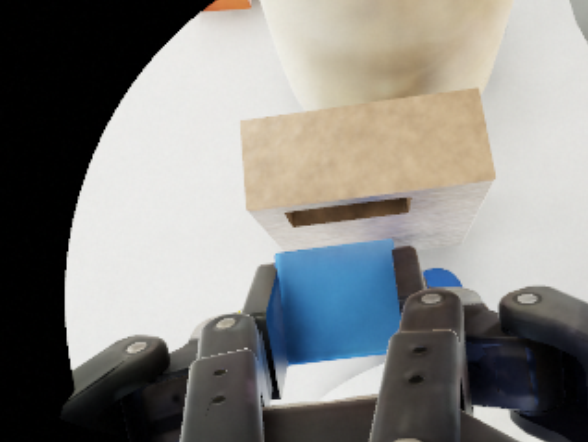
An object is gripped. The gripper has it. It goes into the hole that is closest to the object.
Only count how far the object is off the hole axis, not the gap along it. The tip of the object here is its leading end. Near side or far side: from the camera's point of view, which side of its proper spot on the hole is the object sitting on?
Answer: Near side

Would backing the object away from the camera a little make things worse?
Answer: No

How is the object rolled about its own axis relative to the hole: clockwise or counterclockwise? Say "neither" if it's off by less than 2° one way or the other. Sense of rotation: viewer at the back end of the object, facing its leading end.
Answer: clockwise

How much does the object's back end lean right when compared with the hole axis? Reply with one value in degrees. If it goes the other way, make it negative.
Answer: 1

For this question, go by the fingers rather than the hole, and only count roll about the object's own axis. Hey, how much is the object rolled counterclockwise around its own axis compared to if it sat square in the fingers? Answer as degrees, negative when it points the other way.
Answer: -6

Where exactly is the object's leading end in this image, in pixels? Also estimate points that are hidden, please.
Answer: (332, 249)

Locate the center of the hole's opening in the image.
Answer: (348, 212)

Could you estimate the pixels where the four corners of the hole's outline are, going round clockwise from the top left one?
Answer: (282, 212), (411, 196), (410, 213), (292, 227)

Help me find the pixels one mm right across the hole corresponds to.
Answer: 3.4

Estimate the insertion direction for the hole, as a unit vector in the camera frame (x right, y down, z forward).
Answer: [-0.10, -0.95, 0.31]

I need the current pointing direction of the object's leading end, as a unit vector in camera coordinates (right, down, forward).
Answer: [-0.11, -0.95, 0.29]

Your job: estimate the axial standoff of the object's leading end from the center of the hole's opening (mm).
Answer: 11.9 mm

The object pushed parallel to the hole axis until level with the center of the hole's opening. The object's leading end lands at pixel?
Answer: (328, 208)
